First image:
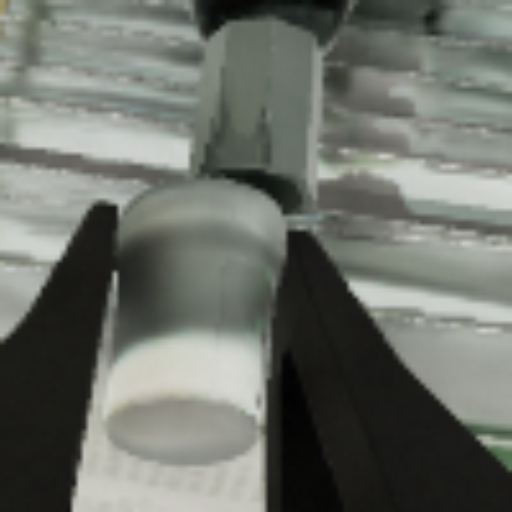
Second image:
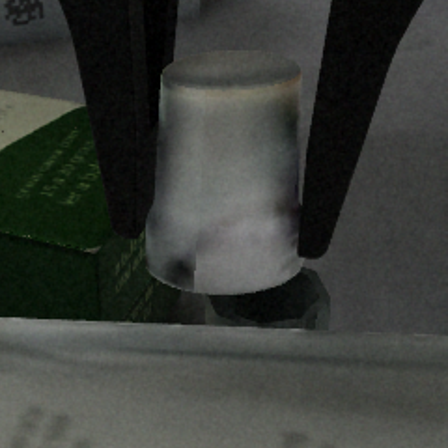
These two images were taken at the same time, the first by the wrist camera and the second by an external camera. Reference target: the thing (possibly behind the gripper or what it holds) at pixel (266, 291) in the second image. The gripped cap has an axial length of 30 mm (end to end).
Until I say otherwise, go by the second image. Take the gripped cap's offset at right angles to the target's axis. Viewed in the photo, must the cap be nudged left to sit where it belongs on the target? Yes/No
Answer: No
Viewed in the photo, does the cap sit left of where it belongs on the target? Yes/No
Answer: Yes
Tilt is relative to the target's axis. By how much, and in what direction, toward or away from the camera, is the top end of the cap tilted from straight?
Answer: 10° away from the camera
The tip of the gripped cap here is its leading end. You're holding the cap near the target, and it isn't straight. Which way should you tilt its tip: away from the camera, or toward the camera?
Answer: away
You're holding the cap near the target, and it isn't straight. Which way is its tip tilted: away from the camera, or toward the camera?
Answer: toward
